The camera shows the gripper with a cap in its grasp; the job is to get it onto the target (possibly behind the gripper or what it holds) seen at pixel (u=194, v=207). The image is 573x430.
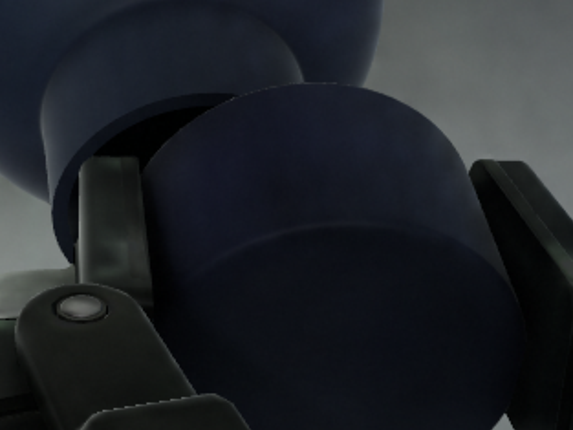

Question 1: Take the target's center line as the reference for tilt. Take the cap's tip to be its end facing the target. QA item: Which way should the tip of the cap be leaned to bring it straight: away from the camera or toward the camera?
The tip should be leaned 5° toward the camera.
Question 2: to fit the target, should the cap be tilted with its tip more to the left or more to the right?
left
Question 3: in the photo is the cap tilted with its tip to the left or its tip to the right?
right
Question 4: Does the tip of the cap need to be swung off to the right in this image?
No.
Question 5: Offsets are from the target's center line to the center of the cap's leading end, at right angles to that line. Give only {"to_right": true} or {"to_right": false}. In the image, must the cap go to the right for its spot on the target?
{"to_right": false}
